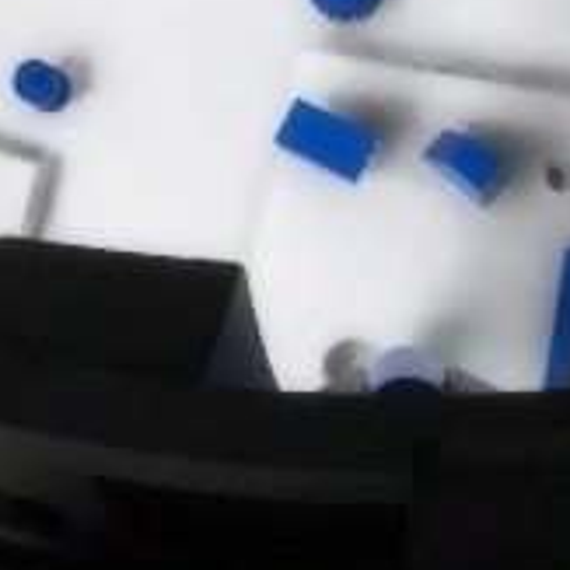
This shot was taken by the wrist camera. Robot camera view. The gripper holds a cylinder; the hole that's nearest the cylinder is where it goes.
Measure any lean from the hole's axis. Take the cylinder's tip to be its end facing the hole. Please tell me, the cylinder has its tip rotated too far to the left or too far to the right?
Too far to the right.

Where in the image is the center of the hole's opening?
(356, 368)

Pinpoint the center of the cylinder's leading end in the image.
(404, 377)

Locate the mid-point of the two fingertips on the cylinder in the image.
(402, 383)

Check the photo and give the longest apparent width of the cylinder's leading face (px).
67

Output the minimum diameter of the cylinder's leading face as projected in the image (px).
62

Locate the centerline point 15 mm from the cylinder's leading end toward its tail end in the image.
(405, 387)

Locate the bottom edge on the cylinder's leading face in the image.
(404, 408)

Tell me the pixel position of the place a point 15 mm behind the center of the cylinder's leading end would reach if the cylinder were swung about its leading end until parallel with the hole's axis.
(409, 388)

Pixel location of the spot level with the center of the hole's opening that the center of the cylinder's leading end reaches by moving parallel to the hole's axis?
(401, 369)
